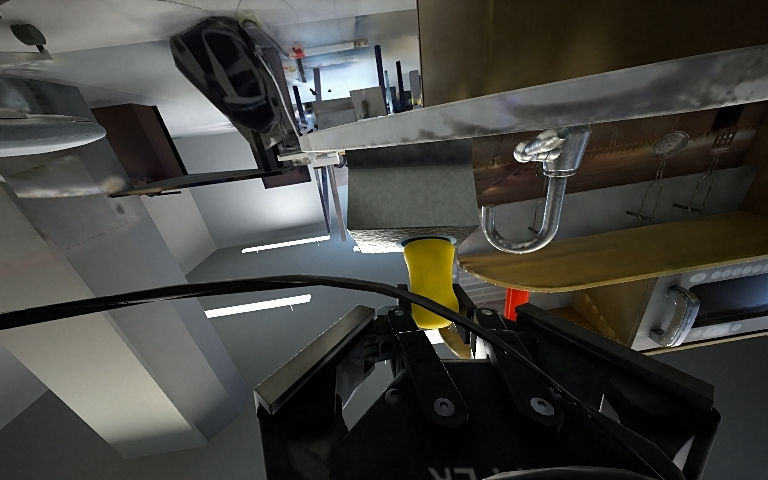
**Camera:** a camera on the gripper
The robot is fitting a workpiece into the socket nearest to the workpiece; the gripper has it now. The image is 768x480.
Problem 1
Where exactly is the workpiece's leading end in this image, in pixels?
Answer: (427, 246)
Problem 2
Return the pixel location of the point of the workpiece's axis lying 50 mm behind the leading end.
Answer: (433, 325)
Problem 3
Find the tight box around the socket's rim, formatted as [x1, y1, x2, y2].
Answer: [400, 236, 450, 249]
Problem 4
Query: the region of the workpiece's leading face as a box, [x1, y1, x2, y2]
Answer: [403, 237, 453, 253]
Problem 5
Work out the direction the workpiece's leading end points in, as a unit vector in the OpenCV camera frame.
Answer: [0.00, -0.94, 0.35]
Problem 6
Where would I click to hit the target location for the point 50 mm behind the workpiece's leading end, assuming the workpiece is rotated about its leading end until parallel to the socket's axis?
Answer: (433, 325)
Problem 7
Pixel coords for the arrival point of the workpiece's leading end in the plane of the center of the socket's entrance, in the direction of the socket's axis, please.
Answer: (427, 241)
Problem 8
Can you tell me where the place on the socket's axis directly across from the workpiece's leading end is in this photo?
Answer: (425, 247)
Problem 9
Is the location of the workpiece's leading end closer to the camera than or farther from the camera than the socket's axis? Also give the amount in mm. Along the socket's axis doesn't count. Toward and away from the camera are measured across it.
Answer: Hard to tell from this view: somewhere between 7.0 mm closer and 5.0 mm farther. A closer look or another angle would help.
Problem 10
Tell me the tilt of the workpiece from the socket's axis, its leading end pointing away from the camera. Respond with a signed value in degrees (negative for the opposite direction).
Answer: 5
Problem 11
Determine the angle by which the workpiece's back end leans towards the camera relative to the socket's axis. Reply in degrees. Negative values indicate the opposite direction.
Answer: 5
